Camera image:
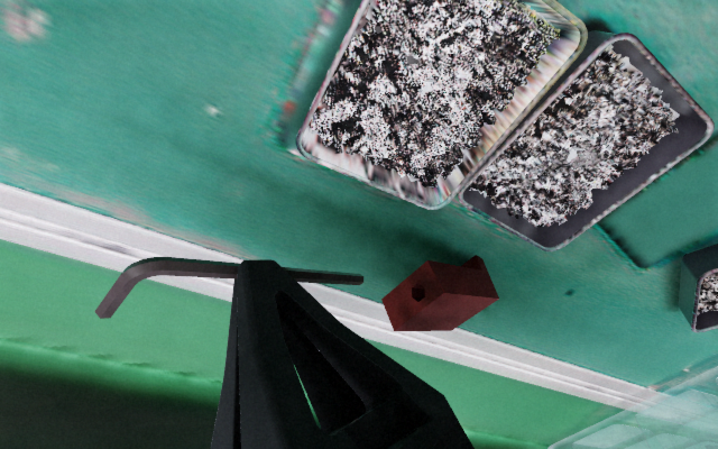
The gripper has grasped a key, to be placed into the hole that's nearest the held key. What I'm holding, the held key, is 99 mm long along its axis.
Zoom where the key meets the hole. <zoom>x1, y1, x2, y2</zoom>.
<zoom>280, 190, 460, 370</zoom>
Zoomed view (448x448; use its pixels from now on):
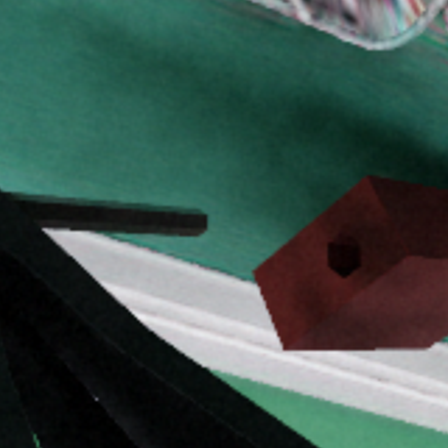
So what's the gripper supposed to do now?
Tilt the key's rear end 9° to the far side, pivoting on its leading end. Shift the key 3.1 mm toward the bottom of the picture and 9.0 mm to the near side. Then push it straight in.
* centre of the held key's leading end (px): x=198, y=222
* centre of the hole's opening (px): x=343, y=254
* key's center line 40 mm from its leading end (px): x=37, y=212
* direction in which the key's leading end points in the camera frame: [0.64, 0.16, 0.76]
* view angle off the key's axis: 39°
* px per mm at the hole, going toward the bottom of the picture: 4.9
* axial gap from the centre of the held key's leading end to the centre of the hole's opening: 32.5 mm
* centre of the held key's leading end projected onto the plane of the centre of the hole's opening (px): x=311, y=235
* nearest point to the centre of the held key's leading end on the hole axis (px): x=229, y=243
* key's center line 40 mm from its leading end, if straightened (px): x=15, y=201
